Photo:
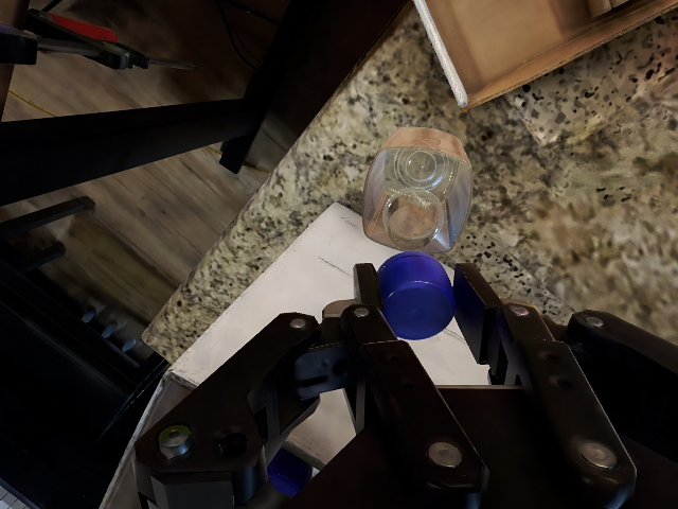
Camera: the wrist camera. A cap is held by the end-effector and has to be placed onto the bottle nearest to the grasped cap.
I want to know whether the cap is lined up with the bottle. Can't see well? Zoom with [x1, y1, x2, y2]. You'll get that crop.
[290, 150, 470, 330]
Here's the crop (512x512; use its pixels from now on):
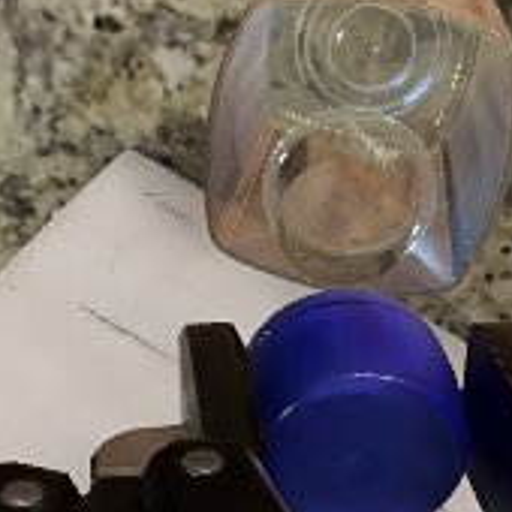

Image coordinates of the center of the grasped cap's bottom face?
(338, 372)

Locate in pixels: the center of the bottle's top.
(343, 224)

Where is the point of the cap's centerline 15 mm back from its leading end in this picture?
(354, 435)

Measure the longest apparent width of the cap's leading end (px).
205

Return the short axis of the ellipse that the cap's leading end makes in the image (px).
165

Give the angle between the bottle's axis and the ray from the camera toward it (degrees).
18.2

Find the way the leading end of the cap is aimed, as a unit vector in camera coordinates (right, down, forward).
[0.00, -0.52, 0.86]

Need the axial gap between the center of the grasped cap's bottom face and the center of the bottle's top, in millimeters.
37.0

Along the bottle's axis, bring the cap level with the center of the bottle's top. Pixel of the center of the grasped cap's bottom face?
(349, 283)

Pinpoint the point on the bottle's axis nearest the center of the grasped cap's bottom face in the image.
(331, 304)

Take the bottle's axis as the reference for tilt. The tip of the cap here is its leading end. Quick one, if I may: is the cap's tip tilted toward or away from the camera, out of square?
Toward

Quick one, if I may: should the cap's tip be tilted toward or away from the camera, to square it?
Away

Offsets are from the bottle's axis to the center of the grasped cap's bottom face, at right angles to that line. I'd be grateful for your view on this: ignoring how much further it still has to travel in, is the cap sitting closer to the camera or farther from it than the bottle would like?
farther

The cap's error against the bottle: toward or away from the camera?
Away

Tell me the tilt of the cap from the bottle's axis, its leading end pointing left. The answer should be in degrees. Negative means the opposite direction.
+12.0

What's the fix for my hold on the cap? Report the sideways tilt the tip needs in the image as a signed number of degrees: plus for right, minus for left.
12.0°
